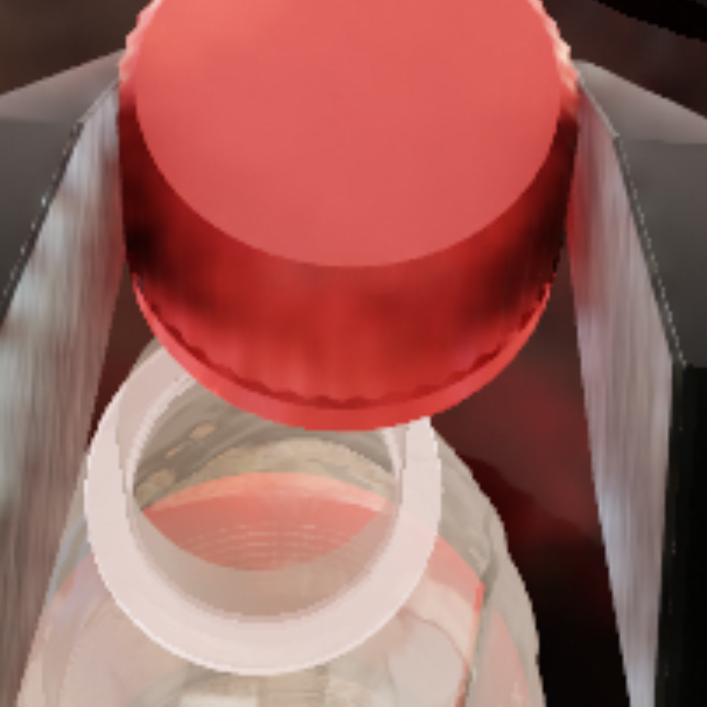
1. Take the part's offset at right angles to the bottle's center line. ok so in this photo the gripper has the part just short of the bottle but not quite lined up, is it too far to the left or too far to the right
too far to the right
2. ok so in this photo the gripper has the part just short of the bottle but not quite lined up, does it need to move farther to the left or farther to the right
farther to the left
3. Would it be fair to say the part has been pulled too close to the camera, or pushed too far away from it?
pulled
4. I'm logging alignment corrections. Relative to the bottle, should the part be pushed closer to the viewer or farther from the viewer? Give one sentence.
It should be pushed farther from the viewer.
